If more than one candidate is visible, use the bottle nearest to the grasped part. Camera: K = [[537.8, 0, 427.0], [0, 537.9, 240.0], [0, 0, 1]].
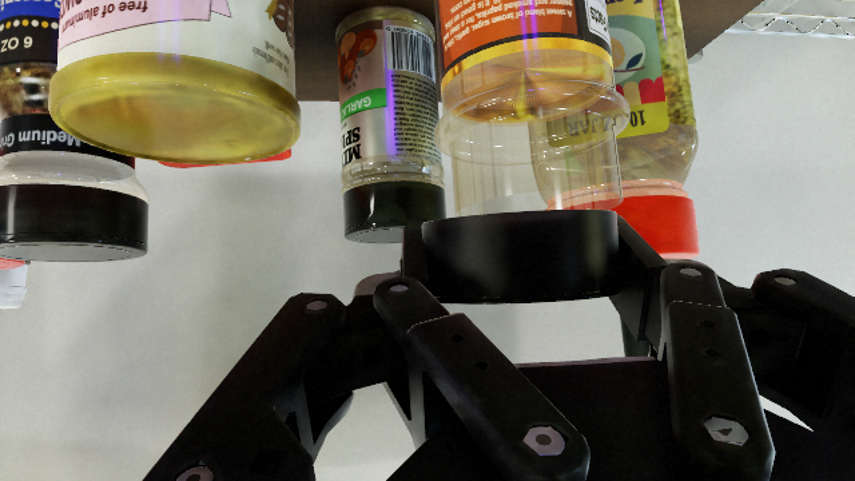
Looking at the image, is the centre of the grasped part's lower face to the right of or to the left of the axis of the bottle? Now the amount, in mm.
left, 6.0 mm

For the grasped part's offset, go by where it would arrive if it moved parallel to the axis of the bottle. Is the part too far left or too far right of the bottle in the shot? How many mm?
Left, 6.0 mm

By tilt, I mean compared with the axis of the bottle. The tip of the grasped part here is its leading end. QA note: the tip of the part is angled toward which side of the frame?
Right

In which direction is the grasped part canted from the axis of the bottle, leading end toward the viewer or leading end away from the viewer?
toward

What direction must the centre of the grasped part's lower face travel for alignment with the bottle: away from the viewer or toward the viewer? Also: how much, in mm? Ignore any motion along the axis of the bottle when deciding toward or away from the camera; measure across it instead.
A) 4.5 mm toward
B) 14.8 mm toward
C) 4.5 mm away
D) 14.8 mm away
A

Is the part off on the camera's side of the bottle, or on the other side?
the other side

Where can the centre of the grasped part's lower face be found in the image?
(516, 219)

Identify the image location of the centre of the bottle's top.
(530, 140)

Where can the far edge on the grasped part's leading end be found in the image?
(518, 224)

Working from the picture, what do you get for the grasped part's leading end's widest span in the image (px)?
195 px

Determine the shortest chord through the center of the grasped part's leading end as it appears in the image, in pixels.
14 px

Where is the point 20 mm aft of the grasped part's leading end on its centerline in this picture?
(520, 287)

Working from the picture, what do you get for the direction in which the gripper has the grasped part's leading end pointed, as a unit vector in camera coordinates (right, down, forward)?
[-0.05, -1.00, 0.04]

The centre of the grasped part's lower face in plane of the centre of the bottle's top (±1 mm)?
no

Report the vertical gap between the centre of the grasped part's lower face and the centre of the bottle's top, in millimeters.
21.7 mm

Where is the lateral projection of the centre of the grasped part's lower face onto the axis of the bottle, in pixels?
(537, 214)

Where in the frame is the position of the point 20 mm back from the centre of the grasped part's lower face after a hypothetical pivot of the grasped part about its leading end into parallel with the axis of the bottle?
(522, 287)
